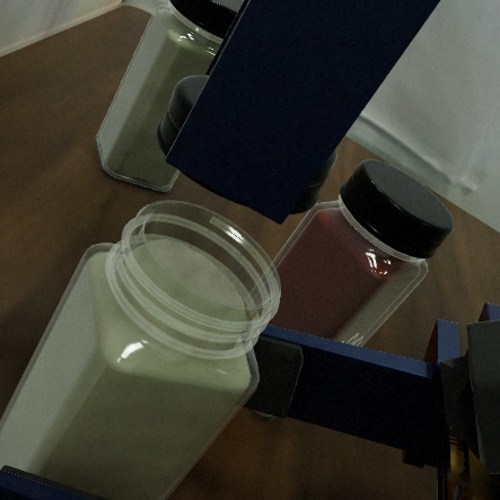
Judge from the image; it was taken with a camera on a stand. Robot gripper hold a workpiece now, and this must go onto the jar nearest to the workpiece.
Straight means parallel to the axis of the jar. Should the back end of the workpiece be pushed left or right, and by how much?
Right, 7°
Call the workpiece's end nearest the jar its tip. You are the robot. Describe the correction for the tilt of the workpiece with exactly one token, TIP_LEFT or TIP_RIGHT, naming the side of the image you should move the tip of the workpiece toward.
TIP_LEFT
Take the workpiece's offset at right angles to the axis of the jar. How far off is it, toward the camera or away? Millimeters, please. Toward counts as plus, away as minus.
-23.4 mm
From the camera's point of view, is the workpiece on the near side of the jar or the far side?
The far side.
